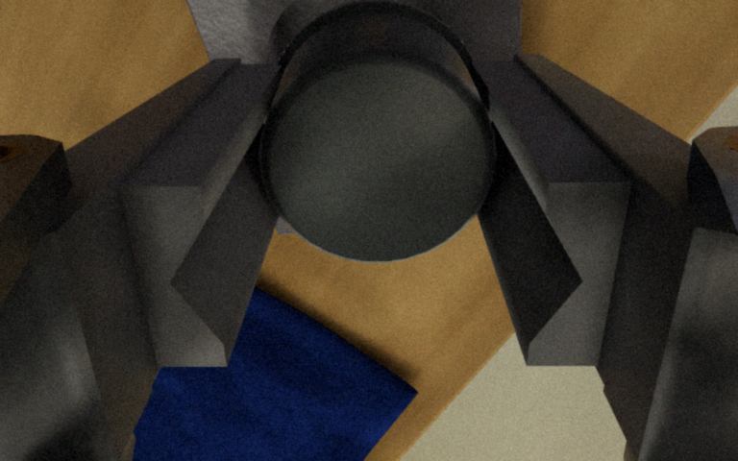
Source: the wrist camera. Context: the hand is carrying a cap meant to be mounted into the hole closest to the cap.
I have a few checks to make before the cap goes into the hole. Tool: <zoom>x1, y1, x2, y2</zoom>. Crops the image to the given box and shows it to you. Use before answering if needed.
<zoom>220, 0, 600, 380</zoom>
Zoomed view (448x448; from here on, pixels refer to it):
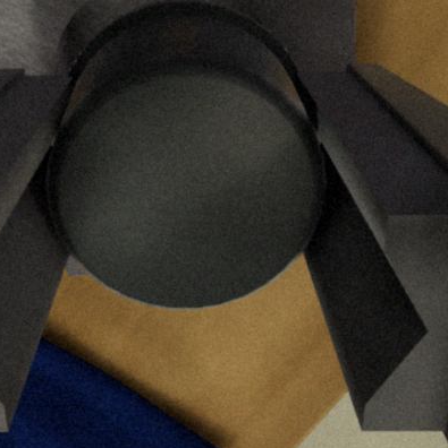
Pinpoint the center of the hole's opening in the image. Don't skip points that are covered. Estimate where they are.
(166, 90)
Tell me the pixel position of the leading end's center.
(183, 128)
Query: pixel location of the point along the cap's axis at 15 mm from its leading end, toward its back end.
(185, 166)
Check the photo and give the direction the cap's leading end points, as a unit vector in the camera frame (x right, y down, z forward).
[0.00, -0.52, 0.85]
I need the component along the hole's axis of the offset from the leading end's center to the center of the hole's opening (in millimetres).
15.8 mm
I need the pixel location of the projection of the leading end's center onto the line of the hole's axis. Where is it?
(160, 138)
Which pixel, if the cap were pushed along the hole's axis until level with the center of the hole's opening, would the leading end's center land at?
(187, 80)
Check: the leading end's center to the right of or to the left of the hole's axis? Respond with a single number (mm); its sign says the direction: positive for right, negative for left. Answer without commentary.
3.4
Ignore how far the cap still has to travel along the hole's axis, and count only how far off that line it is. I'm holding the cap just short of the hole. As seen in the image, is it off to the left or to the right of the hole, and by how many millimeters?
To the right, 3.4 mm
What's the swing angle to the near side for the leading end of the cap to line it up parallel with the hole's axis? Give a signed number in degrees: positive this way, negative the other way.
10
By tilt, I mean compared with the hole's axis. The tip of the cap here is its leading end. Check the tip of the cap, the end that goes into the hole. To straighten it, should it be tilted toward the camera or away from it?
Toward the camera
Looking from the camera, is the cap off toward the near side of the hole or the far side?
Near side
